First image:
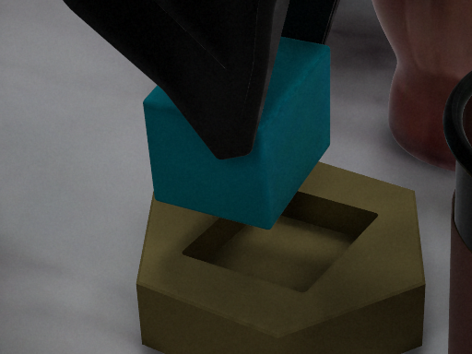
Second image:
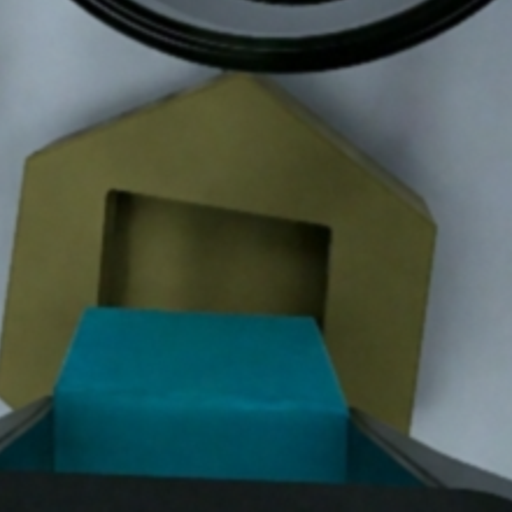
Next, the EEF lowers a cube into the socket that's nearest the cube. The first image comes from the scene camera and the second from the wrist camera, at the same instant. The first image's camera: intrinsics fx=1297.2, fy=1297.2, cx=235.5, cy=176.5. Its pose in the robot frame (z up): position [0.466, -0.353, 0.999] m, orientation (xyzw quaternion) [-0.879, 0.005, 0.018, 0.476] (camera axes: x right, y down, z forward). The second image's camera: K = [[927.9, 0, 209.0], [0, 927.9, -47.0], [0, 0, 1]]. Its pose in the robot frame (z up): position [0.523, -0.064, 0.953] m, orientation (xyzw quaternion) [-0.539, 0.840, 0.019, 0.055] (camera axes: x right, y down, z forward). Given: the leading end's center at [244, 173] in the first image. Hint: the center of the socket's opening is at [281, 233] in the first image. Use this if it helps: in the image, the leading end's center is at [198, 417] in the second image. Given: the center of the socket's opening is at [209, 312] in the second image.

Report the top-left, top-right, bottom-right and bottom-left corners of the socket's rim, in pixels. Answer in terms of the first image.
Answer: [180, 253], [263, 177], [379, 214], [301, 297]

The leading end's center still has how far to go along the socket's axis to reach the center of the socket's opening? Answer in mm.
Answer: 20.1 mm

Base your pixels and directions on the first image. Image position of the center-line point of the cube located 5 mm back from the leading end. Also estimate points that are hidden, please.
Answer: [242, 161]

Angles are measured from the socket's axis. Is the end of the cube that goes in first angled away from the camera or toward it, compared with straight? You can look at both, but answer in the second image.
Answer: away

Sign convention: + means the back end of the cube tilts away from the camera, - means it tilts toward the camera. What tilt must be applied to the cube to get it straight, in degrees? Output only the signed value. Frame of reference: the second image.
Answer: +4

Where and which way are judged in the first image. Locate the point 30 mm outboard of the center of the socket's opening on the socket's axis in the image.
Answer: [279, 153]

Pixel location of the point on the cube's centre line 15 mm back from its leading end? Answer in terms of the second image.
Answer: [201, 456]

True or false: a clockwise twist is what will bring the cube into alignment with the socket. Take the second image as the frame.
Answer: True

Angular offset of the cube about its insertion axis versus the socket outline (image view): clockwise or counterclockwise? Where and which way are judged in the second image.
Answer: counterclockwise

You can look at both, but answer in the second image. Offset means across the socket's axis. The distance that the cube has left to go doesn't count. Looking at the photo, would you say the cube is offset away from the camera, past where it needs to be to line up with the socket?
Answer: Yes

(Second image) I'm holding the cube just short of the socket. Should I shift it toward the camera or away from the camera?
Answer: I should shift it toward the camera.

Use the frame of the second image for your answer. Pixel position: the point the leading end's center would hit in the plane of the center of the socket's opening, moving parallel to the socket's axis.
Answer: [210, 372]

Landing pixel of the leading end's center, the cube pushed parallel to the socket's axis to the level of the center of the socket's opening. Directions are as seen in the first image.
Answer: [246, 225]

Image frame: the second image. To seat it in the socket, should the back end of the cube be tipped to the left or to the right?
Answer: left

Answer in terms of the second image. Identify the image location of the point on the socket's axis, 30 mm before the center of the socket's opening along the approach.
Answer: [190, 372]

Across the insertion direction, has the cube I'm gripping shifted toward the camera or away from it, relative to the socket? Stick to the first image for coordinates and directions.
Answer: It has shifted away from the camera.

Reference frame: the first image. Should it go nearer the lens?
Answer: Yes
